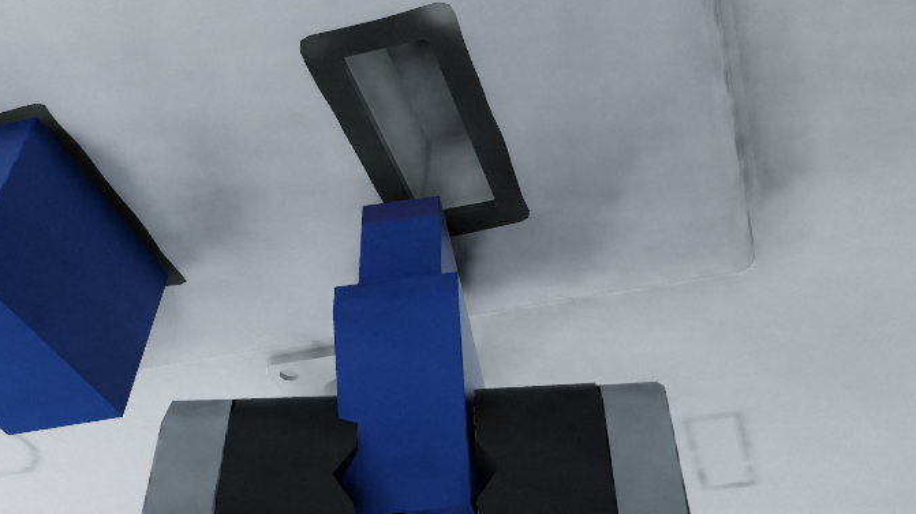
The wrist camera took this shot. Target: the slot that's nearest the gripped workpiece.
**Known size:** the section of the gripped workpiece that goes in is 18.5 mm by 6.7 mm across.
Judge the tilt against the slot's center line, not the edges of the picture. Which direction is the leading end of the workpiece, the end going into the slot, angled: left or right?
left
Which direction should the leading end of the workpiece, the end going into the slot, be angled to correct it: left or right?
right
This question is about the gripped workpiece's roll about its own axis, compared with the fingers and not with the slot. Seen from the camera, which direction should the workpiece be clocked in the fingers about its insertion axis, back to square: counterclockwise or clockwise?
clockwise
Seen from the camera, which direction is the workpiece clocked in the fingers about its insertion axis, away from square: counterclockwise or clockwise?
counterclockwise
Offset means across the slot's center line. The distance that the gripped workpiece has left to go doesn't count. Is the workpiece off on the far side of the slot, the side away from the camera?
Yes
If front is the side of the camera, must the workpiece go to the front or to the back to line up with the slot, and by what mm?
To the front, 13 mm.
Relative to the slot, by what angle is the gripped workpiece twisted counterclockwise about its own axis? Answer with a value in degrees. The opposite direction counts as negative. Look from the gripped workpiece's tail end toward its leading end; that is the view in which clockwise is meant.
-9.2
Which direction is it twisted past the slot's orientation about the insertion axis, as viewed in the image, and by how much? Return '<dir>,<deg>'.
clockwise,9.2
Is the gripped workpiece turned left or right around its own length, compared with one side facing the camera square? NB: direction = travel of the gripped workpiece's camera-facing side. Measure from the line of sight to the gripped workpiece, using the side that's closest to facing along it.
left
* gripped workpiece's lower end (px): (420, 268)
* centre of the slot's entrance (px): (424, 137)
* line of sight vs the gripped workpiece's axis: 50.4 degrees
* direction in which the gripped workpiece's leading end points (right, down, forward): [-0.04, -0.74, 0.67]
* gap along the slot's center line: 0.3 cm
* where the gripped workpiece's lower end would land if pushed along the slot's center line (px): (422, 241)
